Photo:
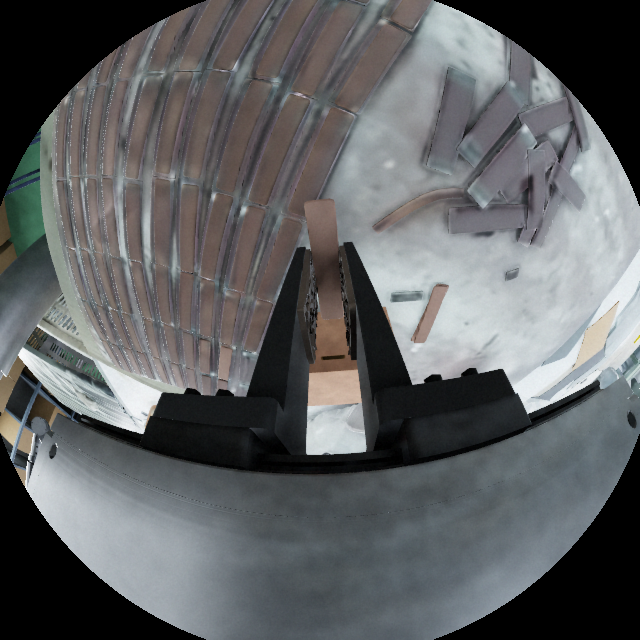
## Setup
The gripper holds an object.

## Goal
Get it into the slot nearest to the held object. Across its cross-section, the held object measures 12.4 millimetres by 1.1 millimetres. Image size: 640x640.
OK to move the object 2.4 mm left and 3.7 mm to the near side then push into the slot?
Yes. It's already straight, so go ahead.
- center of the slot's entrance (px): (333, 357)
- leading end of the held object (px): (332, 319)
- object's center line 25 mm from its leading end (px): (328, 282)
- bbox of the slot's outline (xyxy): [322, 355, 343, 359]
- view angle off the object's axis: 46 degrees
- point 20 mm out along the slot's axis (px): (330, 337)
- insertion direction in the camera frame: [0.12, 0.71, 0.70]
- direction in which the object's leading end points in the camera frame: [0.11, 0.71, 0.69]
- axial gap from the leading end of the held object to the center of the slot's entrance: 30.3 mm
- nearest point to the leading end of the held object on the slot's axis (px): (328, 324)
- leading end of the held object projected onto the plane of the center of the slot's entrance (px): (336, 352)
